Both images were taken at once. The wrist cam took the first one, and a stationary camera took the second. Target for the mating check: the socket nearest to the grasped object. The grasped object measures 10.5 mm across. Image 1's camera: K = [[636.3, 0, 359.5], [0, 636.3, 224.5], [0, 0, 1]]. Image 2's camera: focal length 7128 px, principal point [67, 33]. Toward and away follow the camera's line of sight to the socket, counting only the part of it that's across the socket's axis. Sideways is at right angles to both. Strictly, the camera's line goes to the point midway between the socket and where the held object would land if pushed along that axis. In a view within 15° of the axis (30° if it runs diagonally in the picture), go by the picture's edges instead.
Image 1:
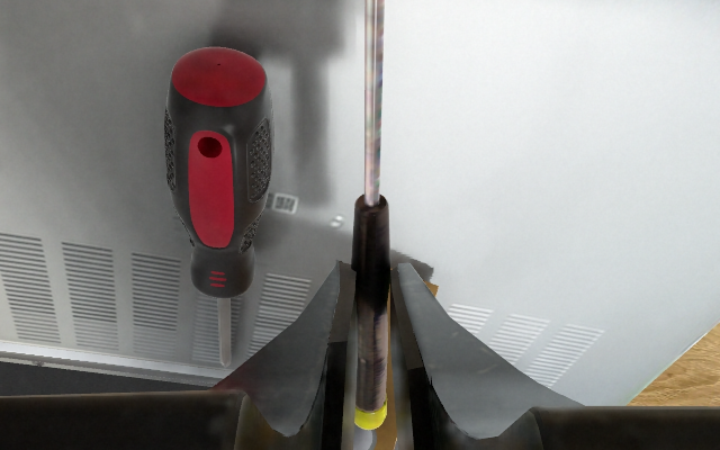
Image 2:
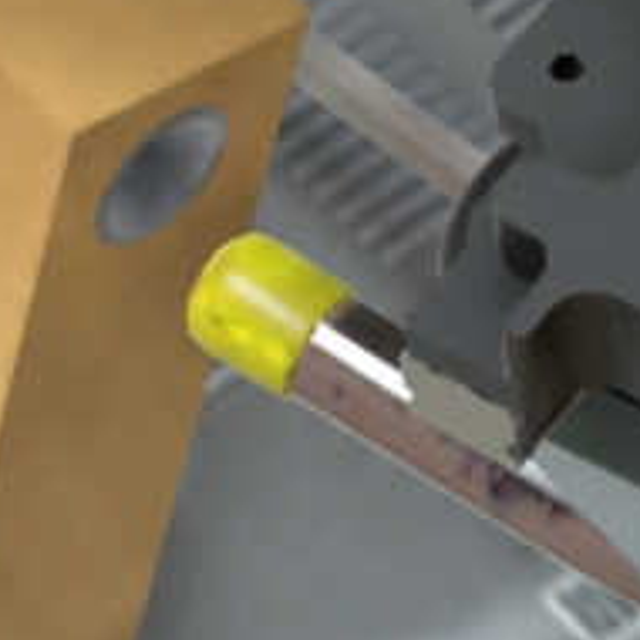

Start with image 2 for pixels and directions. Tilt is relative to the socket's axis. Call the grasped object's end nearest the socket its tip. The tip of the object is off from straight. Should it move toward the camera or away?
away
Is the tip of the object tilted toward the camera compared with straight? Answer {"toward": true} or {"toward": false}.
{"toward": true}
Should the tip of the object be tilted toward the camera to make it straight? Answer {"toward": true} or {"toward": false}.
{"toward": false}
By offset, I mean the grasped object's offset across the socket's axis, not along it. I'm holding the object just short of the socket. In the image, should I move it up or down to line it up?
up
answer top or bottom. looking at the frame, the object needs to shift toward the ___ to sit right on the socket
top
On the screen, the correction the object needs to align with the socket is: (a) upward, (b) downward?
(a) upward
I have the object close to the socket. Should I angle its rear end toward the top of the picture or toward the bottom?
Bottom
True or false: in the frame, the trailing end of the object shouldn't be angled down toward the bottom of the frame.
False
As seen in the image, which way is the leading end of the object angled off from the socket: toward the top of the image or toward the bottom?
bottom
